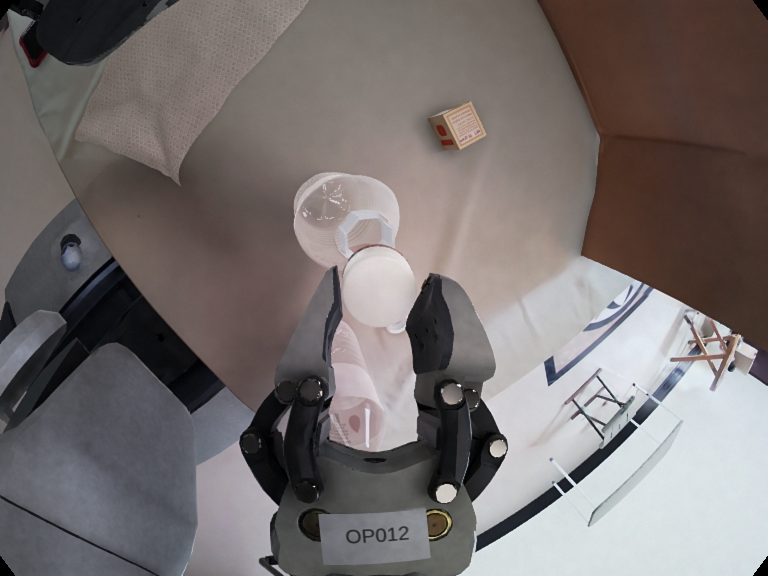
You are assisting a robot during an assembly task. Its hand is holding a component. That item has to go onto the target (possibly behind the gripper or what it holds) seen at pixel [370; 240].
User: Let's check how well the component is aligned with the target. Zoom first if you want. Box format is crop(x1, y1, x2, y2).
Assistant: crop(280, 200, 450, 370)
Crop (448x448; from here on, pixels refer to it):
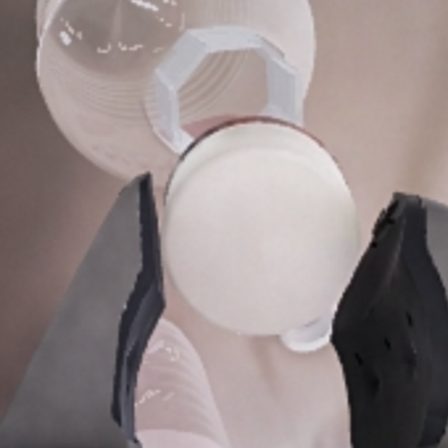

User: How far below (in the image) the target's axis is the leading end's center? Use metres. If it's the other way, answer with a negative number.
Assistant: +0.016

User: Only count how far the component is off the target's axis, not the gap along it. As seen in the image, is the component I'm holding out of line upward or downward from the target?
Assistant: downward

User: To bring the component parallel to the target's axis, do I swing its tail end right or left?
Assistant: Right

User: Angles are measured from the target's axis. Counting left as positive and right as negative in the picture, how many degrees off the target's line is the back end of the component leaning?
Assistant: 14°

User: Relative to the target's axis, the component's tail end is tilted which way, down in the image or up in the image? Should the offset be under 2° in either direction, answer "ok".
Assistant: Up

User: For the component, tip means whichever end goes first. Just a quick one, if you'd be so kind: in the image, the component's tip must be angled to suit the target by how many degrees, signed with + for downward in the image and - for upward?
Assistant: -6°
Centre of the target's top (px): (237, 107)
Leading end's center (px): (256, 208)
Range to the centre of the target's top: 15.2 cm
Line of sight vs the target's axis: 19°
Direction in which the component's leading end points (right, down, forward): [-0.04, -0.27, 0.96]
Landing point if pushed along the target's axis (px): (242, 190)
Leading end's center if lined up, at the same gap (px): (252, 121)
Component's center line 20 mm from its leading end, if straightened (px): (292, 252)
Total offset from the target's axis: 0.016 m
